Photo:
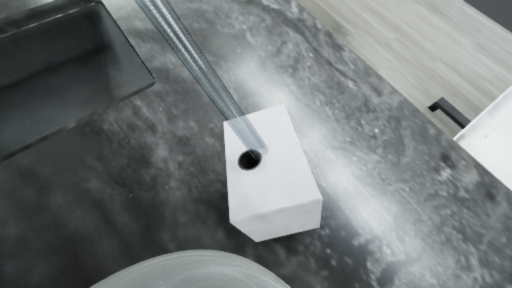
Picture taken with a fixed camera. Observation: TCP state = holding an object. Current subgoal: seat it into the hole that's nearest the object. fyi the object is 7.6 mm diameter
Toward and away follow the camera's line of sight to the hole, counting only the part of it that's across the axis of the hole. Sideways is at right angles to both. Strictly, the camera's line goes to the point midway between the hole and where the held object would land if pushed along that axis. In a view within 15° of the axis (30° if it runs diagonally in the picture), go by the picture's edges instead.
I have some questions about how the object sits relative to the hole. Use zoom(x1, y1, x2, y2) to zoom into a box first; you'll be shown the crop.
zoom(230, 90, 330, 190)
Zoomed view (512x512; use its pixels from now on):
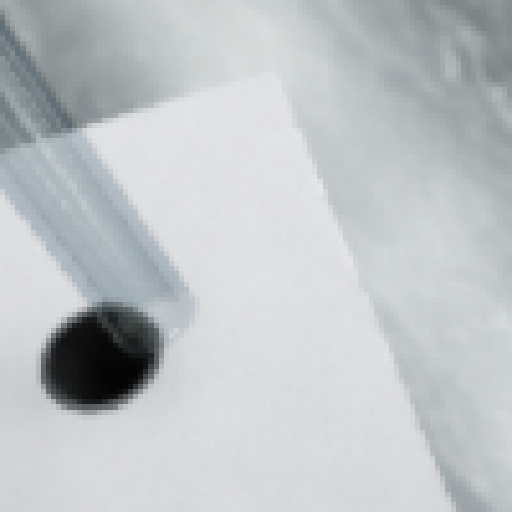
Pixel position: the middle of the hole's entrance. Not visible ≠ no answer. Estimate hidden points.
x=100, y=356
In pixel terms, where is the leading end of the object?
x=159, y=324
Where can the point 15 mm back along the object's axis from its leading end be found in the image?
x=64, y=191
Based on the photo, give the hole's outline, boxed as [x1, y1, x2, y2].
[48, 311, 153, 404]
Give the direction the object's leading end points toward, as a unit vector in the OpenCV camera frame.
[0.50, 0.71, 0.49]
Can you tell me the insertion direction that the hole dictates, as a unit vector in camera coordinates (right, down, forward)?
[0.24, 0.59, 0.77]
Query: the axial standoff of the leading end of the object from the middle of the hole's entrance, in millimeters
3.8 mm
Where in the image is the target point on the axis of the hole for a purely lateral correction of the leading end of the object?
x=88, y=333
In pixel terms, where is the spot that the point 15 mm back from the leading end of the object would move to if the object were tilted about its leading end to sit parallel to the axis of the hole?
x=114, y=210
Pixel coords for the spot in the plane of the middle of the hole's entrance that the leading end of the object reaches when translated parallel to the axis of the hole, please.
x=168, y=347
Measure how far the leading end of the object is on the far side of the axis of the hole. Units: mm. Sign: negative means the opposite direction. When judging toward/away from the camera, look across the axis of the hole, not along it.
-2.3
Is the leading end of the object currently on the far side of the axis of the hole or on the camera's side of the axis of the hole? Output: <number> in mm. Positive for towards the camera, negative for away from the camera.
2.3
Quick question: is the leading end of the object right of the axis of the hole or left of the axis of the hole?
right
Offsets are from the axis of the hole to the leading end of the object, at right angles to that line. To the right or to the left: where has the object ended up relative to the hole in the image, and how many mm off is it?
To the right, 5.9 mm
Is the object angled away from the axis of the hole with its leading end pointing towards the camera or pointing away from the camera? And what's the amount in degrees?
towards, 21°
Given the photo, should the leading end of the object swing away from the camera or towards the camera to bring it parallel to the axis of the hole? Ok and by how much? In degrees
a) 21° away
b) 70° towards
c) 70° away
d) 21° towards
a
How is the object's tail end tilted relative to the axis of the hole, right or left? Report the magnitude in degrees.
left, 10°
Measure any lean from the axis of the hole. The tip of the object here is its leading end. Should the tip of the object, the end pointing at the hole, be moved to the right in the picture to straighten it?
No
